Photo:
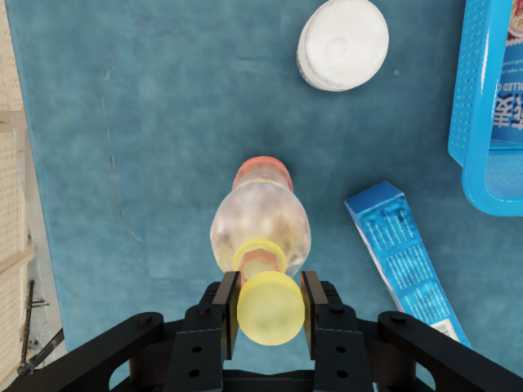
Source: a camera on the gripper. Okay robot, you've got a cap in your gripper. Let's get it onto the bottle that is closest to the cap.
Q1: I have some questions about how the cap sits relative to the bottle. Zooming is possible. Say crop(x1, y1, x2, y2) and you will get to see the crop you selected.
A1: crop(190, 240, 320, 370)
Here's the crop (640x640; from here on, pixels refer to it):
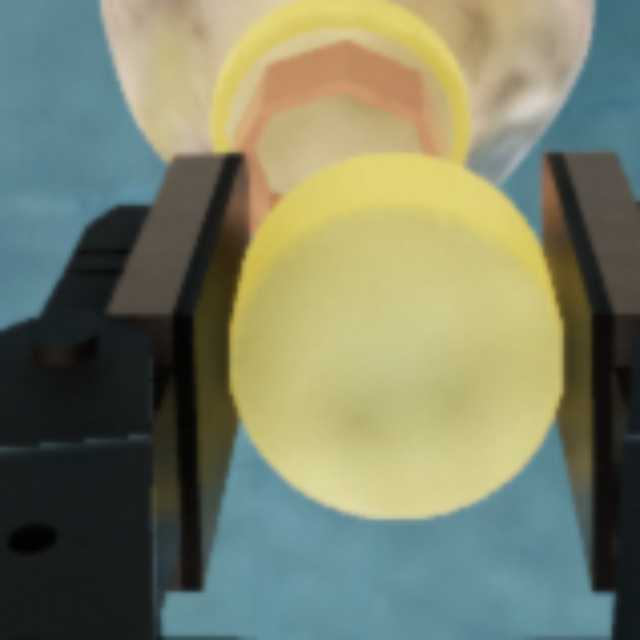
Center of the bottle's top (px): (338, 181)
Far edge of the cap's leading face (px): (392, 441)
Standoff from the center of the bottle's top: 22 mm
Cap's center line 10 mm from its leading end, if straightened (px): (395, 363)
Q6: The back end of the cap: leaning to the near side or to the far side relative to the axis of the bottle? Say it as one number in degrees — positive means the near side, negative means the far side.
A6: 8.5
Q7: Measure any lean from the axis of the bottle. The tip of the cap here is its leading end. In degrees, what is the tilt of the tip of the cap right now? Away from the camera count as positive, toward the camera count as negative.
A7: +8.5°
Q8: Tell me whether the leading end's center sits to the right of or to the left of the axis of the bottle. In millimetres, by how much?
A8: Right, 6 mm
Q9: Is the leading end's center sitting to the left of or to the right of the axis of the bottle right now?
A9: Right
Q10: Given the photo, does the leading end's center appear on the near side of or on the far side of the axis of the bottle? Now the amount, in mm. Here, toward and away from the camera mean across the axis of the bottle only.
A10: Near side, 1 mm
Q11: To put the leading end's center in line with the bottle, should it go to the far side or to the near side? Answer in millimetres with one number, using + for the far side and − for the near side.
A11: 1
